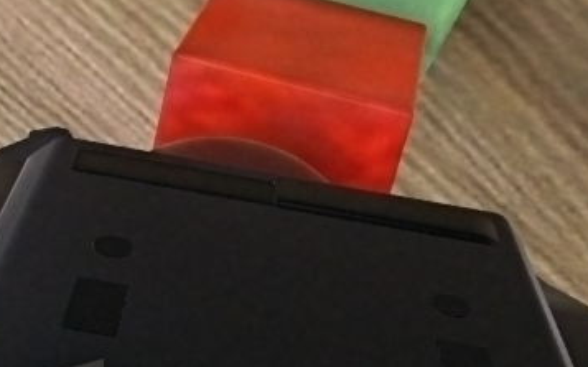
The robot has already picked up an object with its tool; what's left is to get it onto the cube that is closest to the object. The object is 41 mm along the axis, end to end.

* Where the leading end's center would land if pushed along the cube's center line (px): [242, 188]
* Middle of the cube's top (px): [266, 190]
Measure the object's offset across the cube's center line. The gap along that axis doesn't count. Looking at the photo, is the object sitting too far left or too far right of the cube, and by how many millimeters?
Too far left, 3 mm
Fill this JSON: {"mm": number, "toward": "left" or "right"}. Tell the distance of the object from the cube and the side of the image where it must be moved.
{"mm": 3, "toward": "right"}
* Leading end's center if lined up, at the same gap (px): [252, 228]
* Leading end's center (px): [227, 226]
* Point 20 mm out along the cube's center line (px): [234, 278]
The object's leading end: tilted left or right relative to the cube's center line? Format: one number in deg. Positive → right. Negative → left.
-9
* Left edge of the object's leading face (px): [103, 193]
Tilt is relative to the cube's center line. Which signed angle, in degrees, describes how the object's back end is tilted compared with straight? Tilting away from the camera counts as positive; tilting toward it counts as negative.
+13°
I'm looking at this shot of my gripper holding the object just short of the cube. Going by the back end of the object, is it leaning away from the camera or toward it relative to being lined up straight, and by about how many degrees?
Away from the camera, 13°
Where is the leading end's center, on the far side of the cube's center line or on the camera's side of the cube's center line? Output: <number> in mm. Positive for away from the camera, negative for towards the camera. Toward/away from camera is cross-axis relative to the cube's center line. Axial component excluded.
+1
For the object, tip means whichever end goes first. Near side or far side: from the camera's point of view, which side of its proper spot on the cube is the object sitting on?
Far side
